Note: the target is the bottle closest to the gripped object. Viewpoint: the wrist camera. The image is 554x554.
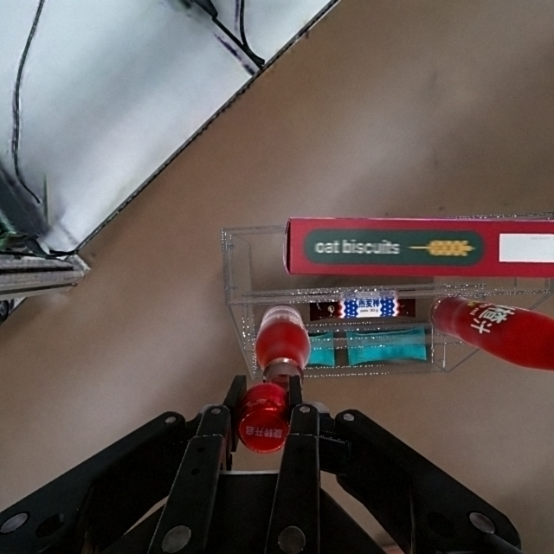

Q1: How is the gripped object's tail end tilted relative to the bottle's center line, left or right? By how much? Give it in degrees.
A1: 1° right
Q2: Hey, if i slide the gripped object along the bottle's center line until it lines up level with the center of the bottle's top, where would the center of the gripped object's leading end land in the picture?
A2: (267, 391)
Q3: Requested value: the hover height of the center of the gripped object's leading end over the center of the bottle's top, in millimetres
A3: 14.6
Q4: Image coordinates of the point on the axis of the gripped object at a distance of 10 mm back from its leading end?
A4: (265, 418)
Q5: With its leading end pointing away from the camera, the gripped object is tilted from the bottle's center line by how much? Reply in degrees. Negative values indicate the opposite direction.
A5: -6
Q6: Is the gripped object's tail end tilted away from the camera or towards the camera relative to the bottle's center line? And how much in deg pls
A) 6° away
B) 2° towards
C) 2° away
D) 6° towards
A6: A
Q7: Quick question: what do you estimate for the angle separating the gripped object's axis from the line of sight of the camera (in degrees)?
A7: 38
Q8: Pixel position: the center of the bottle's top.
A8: (283, 391)
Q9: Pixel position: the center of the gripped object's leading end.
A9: (266, 405)
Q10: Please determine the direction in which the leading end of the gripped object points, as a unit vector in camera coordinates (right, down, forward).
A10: [0.01, -0.17, 0.99]
